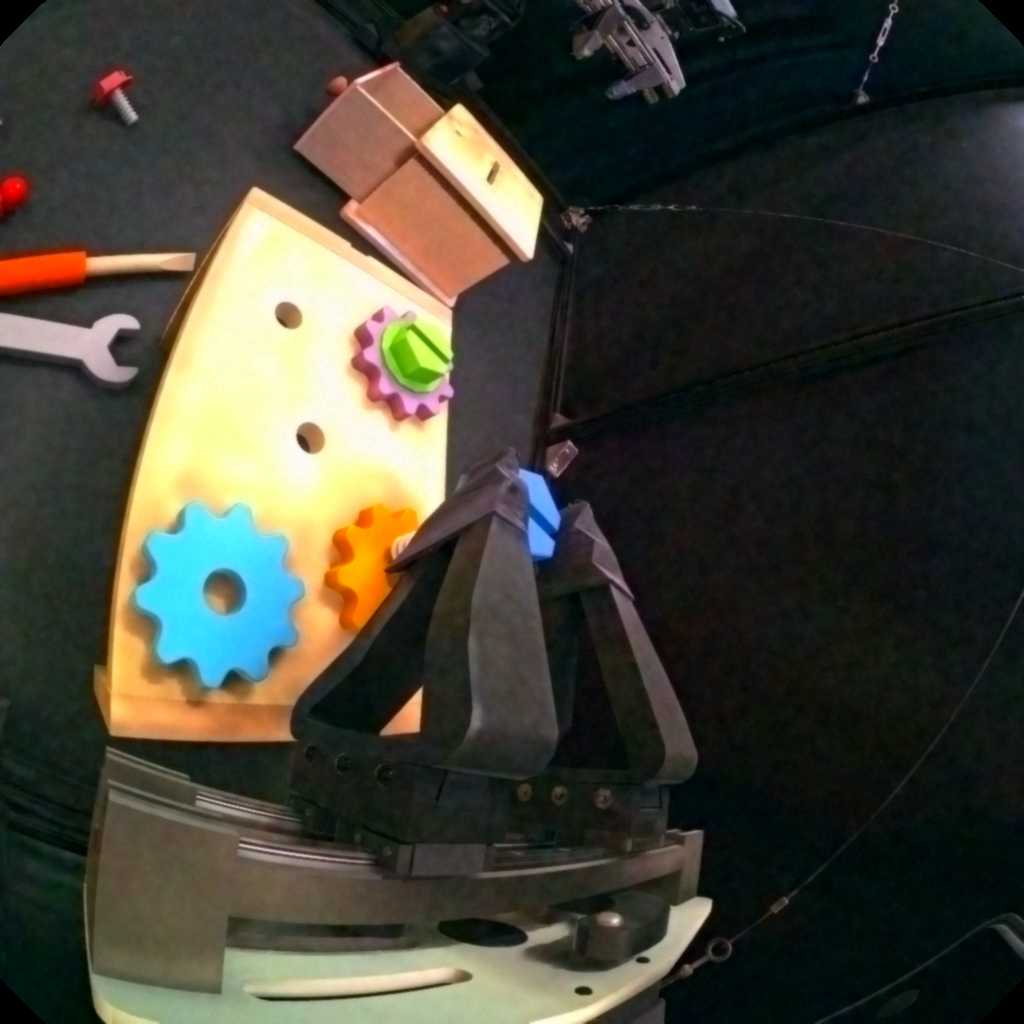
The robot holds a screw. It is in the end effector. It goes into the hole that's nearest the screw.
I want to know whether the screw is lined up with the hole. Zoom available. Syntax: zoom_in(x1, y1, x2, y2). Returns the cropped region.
zoom_in(330, 480, 480, 630)
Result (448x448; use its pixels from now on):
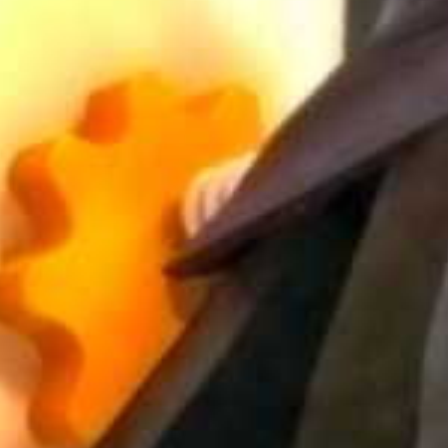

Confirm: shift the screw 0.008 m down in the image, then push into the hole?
No. Swing the screw's back end 2° down in the image and 3° away from the camera, pivoting on its leading end. Then make that move, and slide it straight in.
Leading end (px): (213, 213)
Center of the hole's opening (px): (211, 286)
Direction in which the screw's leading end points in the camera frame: [-0.75, 0.25, 0.61]
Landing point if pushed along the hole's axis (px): (194, 218)
